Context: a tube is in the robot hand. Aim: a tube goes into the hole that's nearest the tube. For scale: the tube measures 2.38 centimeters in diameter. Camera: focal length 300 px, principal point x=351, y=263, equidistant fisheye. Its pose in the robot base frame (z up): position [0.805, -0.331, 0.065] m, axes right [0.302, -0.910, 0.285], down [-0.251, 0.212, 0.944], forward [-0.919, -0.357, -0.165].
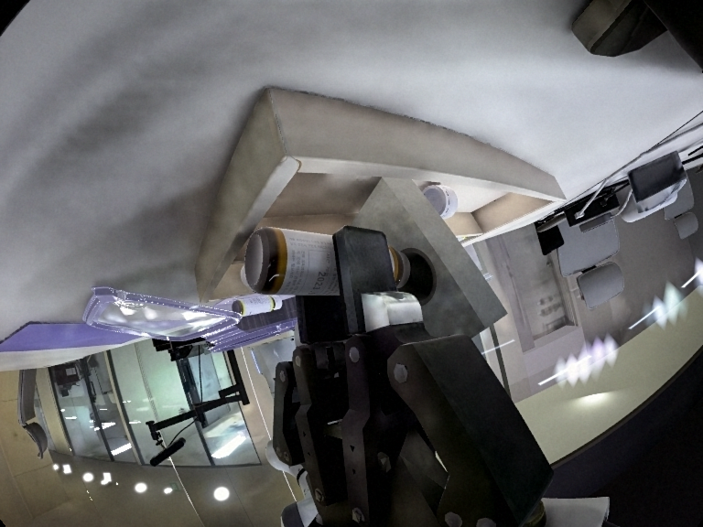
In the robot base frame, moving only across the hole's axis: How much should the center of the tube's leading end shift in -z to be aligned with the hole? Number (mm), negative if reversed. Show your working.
Move down in the image ≈ 5.4 mm, along [-0.11, 0.04, 0.99]
Move away from the camera ≈ -4.2 mm, along [-0.95, 0.30, -0.12]
z: 5.4 × 0.99 + -4.2 × -0.12 = 5.8 mm
=> -5.8
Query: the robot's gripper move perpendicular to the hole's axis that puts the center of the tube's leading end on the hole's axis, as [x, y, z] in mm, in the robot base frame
[3.4, -1.1, 5.9]
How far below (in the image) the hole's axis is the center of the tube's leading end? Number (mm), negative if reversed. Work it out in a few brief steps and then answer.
Leading end at x=396, y=269, hole at x=412, y=277
Gap along the axis ≈ 5.4 mm
Pushed straight in, it lands at x=403, y=268
Its miss has a component of 11.1 px up in the image
Scale that way ≈ 2.04 px/mm
Offset = 11.1 / 2.04 = 5.4 mm
=> -5.4
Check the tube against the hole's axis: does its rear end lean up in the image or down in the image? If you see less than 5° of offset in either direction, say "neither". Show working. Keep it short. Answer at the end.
Leading end at x=396, y=269
50 mm back along its center line: x=305, y=263
If it were straight, that would be at x=305, y=288
The difference has a component of 24.1 px up in the image
At about 2.63 px/mm, that's 24.1 / 2.63 = 9.2 mm
Its rear end leans asin(9.2 / 50) = 11° that way, so its leading end points down in the image
=> up
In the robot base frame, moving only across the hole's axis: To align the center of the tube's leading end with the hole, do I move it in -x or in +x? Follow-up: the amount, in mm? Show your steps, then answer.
Move down in the image ≈ 5.4 mm, along [-0.11, 0.04, 0.99]
Move away from the camera ≈ -4.2 mm, along [-0.95, 0.30, -0.12]
x: 5.4 × -0.11 + -4.2 × -0.95 = 3.4 mm
=> +x, 3.4 mm
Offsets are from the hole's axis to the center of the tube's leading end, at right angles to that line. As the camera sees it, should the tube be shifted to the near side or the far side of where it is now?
the near side
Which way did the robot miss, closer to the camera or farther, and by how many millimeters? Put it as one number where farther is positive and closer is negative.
+4.2 mm
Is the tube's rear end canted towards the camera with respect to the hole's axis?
yes
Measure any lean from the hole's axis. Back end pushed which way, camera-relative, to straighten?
Away from the camera.
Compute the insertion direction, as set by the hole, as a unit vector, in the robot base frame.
[-0.30, -0.95, 0.00]
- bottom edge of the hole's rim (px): x=417, y=302
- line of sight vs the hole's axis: 41°
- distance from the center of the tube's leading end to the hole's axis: 6.9 mm
